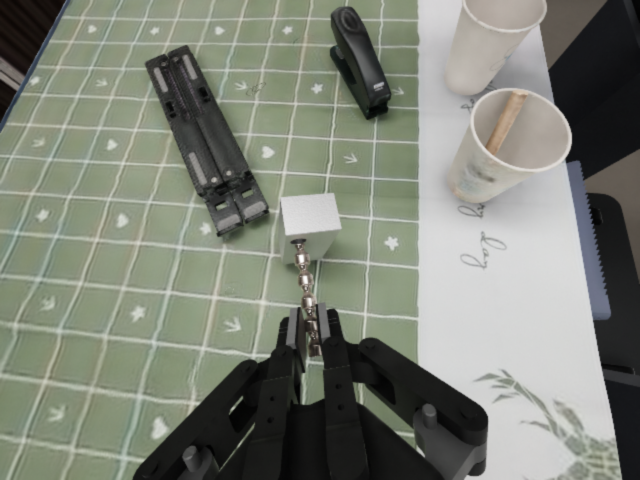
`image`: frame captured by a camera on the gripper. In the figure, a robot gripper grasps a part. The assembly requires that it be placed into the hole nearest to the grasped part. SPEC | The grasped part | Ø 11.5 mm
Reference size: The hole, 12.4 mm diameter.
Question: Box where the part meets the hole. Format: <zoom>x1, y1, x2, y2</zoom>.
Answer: <zoom>250, 210, 350, 310</zoom>
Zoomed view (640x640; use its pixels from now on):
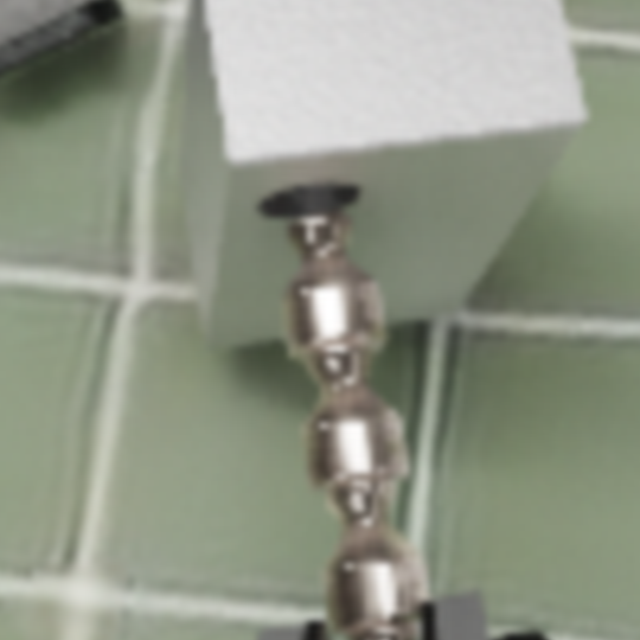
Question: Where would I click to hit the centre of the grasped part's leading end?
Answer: (318, 222)
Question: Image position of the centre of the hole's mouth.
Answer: (309, 200)
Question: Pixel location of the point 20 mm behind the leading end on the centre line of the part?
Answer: (343, 385)
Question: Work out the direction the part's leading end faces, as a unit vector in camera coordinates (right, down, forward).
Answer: [-0.17, -0.94, 0.30]
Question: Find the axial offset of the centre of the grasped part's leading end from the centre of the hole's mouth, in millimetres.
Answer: 1
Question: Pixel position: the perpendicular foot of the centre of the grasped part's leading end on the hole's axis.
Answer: (311, 212)
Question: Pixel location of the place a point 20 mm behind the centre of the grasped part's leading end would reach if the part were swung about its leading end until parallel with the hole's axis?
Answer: (345, 385)
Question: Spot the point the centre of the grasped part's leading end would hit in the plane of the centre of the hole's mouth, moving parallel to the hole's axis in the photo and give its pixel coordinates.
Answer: (316, 211)
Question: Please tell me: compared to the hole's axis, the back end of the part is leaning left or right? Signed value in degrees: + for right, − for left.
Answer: 0
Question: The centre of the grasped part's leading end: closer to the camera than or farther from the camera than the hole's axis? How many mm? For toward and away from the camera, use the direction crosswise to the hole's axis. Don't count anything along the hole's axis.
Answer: Can't tell exactly from this view: probably between 0 mm and 10 mm farther. I'd look again from closer, or from another side.
